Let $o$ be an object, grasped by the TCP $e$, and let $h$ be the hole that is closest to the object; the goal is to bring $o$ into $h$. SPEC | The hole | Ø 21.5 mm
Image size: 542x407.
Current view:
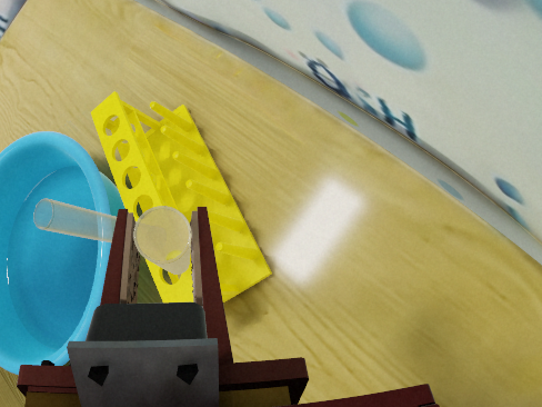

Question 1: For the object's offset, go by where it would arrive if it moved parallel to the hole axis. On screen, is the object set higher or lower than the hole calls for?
higher

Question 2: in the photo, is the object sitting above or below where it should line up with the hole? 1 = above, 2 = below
1

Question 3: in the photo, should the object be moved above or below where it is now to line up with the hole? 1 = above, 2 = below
2

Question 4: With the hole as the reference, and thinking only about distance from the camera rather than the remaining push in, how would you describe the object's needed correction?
Further from the camera

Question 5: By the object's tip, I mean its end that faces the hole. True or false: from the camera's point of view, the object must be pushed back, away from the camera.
True

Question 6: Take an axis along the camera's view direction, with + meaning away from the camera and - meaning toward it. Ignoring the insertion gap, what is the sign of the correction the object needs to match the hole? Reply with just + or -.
+

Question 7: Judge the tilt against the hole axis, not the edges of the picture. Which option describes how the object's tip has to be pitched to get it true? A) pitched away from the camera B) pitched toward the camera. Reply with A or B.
B

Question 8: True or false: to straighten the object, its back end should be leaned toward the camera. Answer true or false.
false

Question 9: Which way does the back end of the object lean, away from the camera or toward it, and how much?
Toward the camera, 31.4 degrees.
